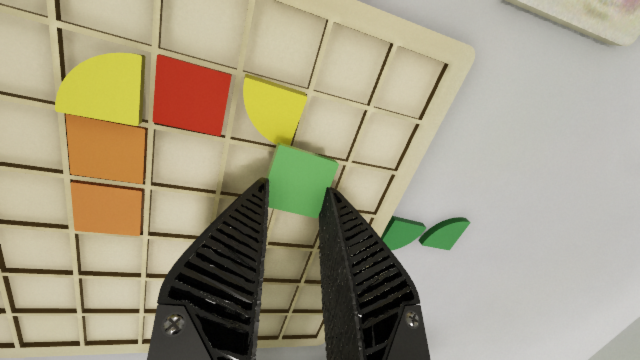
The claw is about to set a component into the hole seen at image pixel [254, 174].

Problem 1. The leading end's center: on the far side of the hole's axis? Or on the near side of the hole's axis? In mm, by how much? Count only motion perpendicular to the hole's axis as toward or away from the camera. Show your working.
Leading end at [297, 180], hole at [254, 174]
Gap along the axis ≈ 20.3 mm
Pushed straight in, it lands at [291, 159]
Its miss has a component of 9.7 px to the near side
Scale that way ≈ 1.82 px/mm
Offset = 9.7 / 1.82 = 5.3 mm
Answer: 5.3 mm to the near side

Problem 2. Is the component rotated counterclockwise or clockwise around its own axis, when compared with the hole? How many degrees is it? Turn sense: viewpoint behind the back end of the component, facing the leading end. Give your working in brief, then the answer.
Across its leading end, its midline runs from [287, 207] to [308, 151]
Matched to the hole, that would run from [290, 207] to [305, 150]
So it's rolled about 6° clockwise
Answer: 6 degrees clockwise

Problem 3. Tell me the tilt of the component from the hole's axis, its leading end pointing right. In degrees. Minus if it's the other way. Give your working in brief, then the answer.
Leading end at [297, 180]
10 mm back along its center line: [302, 188]
If it were straight, that would be at [301, 192]
The difference has a component of 1.5 px right
At about 2.52 px/mm, that's 1.5 / 2.52 = 0.6 mm
Its back end leans asin(0.6 / 10) = 3° that way, so its leading end points left
Answer: -3

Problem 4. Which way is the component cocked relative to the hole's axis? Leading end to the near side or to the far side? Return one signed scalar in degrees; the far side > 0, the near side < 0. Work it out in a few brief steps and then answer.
If it were straight, the component would be seen about 32° from end-on
It's seen about 23° from end-on
Its back end leans 32 - 23 = 9° to the near side, so its leading end points to the far side
Answer: 9

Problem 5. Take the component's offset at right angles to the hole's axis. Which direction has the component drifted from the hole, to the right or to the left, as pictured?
It has drifted to the right.

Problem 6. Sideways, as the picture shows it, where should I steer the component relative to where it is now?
Further left

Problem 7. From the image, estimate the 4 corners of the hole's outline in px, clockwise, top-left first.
[229, 142], [290, 154], [276, 202], [219, 194]

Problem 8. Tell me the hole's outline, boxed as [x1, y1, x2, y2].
[219, 142, 290, 202]

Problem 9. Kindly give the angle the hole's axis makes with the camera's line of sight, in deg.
29

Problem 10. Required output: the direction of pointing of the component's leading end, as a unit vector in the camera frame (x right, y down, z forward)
[-0.26, -0.34, 0.90]
